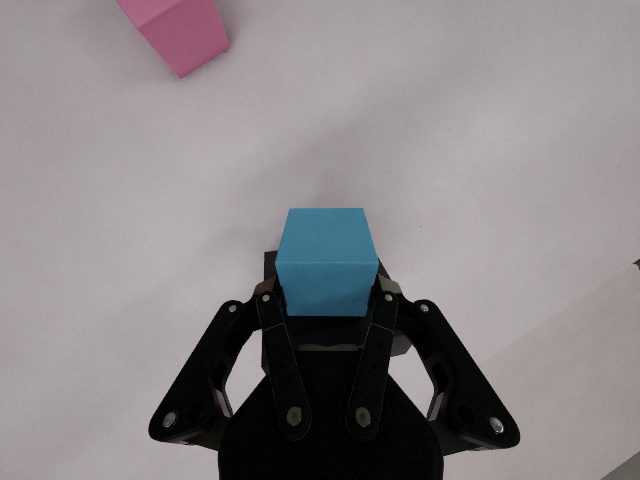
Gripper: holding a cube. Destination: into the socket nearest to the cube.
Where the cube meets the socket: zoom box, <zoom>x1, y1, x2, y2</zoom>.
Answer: <zoom>230, 200, 420, 390</zoom>
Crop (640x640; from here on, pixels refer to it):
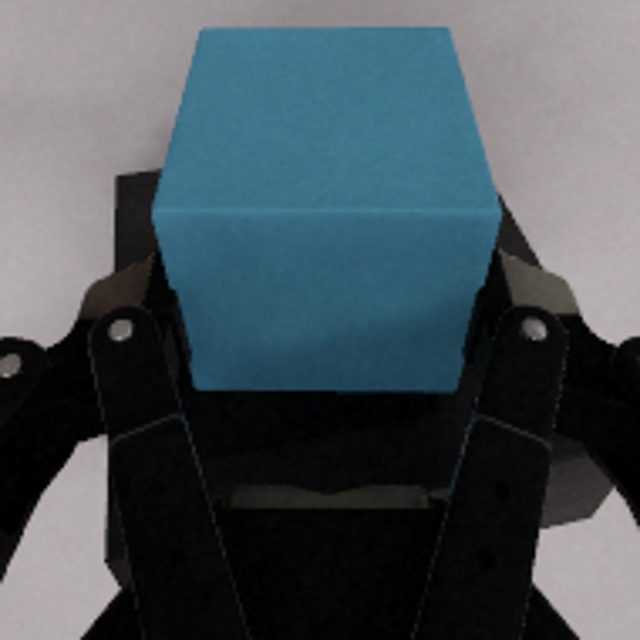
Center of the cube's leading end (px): [324, 283]
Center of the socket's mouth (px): [282, 318]
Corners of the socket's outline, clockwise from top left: [156, 243], [367, 210], [441, 412], [164, 468]
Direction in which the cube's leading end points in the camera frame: [0.02, 0.76, 0.65]
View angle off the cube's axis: 37°
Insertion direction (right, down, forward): [0.01, 0.76, 0.65]
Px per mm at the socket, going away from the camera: 3.3
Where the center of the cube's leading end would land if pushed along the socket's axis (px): [324, 296]
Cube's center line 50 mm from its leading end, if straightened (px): [327, 141]
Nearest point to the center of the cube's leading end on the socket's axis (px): [282, 305]
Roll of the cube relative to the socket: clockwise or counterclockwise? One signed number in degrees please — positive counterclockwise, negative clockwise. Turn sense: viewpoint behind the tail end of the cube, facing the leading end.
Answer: -12
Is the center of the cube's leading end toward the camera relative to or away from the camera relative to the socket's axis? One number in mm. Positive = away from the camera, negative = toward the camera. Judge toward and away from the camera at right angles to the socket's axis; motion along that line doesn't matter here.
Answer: 6.6
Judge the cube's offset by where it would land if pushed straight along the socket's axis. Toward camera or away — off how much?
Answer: 6.6 mm away from the camera.
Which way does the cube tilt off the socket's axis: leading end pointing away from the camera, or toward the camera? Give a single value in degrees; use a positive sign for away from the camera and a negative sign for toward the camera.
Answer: 0
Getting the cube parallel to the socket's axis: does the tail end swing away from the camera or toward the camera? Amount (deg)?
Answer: 0°
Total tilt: 1°
